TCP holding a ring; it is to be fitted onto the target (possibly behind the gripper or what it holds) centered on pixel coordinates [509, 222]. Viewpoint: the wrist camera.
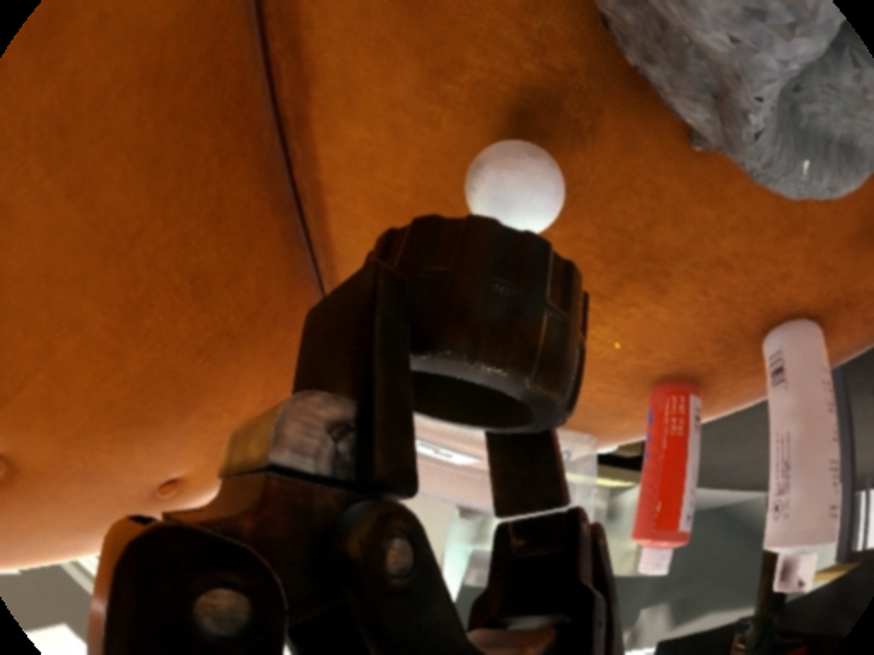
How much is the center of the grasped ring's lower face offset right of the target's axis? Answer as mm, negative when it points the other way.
-6

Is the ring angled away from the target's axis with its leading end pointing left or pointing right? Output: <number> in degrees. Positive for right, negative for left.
0

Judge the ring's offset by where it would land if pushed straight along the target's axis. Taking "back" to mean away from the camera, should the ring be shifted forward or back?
back
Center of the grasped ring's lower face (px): (475, 293)
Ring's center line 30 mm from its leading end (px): (450, 397)
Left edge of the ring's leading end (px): (369, 272)
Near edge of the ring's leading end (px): (487, 213)
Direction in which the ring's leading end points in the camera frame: [0.24, -0.87, 0.44]
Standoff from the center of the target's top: 34 mm
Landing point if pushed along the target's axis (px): (494, 209)
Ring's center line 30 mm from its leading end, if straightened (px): (450, 397)
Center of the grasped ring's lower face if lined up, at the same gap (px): (493, 306)
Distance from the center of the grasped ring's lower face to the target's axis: 8 mm
